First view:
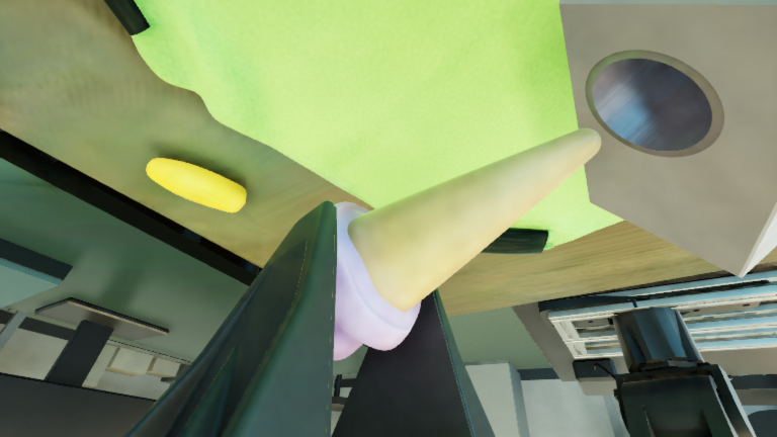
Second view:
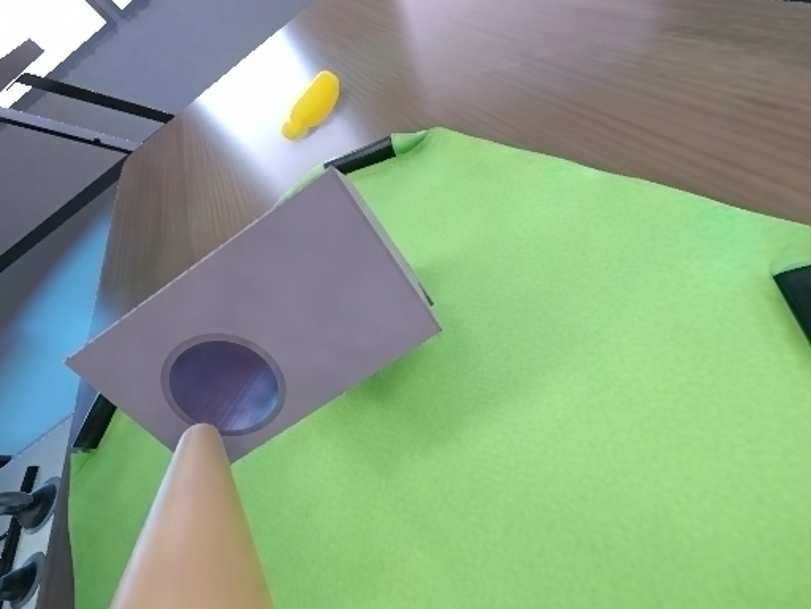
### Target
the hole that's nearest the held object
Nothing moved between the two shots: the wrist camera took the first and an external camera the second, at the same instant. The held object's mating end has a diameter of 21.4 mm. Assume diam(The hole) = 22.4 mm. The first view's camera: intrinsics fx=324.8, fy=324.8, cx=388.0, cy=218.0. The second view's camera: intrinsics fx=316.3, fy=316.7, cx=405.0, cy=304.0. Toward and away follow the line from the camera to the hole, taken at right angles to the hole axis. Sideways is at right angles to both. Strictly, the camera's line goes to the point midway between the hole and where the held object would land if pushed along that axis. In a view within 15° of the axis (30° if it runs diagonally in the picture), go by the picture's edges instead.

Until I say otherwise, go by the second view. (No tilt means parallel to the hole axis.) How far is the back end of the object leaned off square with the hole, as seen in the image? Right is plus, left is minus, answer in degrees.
25°

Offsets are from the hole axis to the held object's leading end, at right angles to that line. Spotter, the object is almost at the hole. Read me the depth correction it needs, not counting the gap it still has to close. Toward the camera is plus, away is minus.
+2 mm

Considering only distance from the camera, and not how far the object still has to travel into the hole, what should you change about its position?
Move it closer to the camera
